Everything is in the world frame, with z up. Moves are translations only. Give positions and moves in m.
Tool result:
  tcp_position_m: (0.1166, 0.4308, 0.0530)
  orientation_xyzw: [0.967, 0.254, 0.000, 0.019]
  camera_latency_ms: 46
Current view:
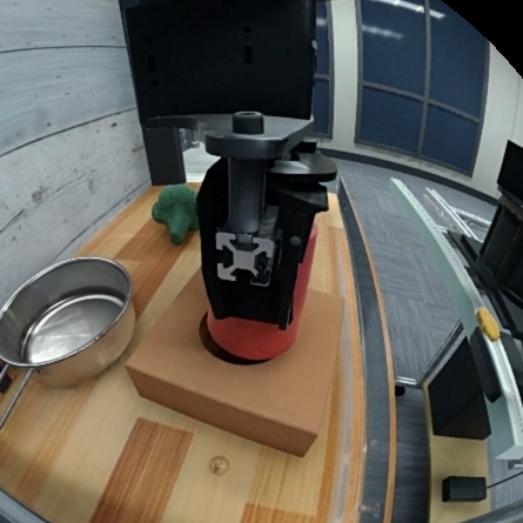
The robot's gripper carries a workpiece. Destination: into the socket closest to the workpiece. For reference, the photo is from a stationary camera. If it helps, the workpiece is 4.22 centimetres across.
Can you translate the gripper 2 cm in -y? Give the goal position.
(0.1166, 0.4108, 0.0530)

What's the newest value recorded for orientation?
[0.967, 0.254, 0.000, 0.019]

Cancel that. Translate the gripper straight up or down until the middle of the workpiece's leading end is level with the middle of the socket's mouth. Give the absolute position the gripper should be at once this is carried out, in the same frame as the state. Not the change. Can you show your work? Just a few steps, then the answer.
Now at (0.1166, 0.4308, 0.0530)
Move by (0.0000, 0.0000, -0.0030)
x: 0.1166 + 0.0000 = 0.1166
y: 0.4308 + 0.0000 = 0.4308
z: 0.0530 - 0.0030 = 0.0500
Answer: (0.1166, 0.4308, 0.0500)
